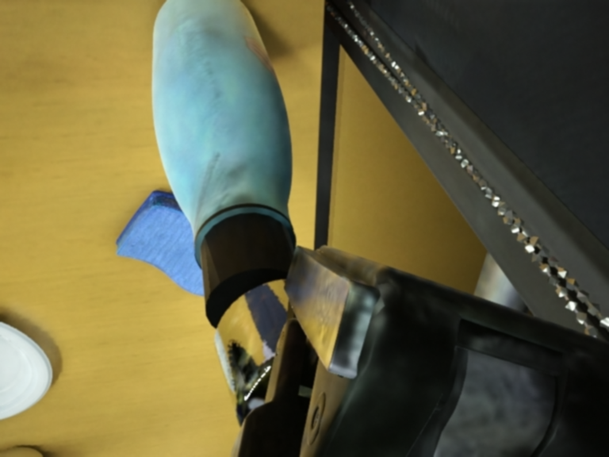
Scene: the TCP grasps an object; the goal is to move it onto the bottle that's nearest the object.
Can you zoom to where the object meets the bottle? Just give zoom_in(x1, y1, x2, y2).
zoom_in(170, 217, 410, 457)
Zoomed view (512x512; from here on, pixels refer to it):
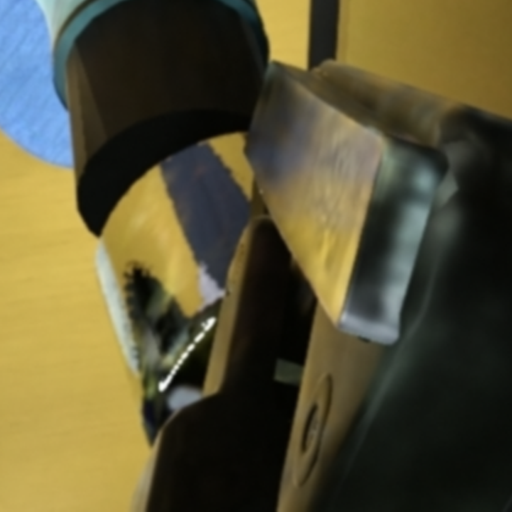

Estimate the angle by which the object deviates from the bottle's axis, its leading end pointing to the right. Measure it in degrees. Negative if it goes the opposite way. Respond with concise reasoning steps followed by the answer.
Leading end at (227, 243)
20 mm back along its center line: (273, 339)
If it were straight, that would be at (252, 360)
The difference has a component of 24.1 px to the right
At about 7.63 px/mm, that's 24.1 / 7.63 = 3.2 mm
Its rear end leans asin(3.2 / 20) = 9° that way, so its leading end points to the left
Answer: -9

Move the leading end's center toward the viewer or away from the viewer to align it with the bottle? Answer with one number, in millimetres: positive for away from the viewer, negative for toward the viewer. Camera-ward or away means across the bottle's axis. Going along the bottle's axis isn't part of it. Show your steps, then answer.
Leading end at (227, 243), bottle at (186, 189)
Gap along the axis ≈ 12.4 mm
Pushed straight on, it lands at (213, 181)
Its miss has a component of 2.1 px toward the viewer
Scale that way ≈ 4.43 px/mm
Offset = 2.1 / 4.43 = 0.5 mm
Answer: 0.5

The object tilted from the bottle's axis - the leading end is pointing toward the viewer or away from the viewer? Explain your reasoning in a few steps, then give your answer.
Leading end at (227, 243)
20 mm back along its center line: (273, 339)
If it were straight, that would be at (252, 360)
The difference has a component of 12.4 px toward the viewer
At about 4.41 px/mm, that's 12.4 / 4.41 = 2.8 mm
Its rear end leans asin(2.8 / 20) = 8° that way, so its leading end points away from the viewer
Answer: away
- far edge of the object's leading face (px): (247, 335)
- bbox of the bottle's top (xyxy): [75, 108, 292, 261]
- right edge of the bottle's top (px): (293, 165)
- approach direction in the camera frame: [-0.21, -0.62, 0.76]
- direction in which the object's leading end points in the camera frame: [-0.35, -0.47, 0.81]
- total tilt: 12°
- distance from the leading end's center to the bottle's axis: 4.3 mm
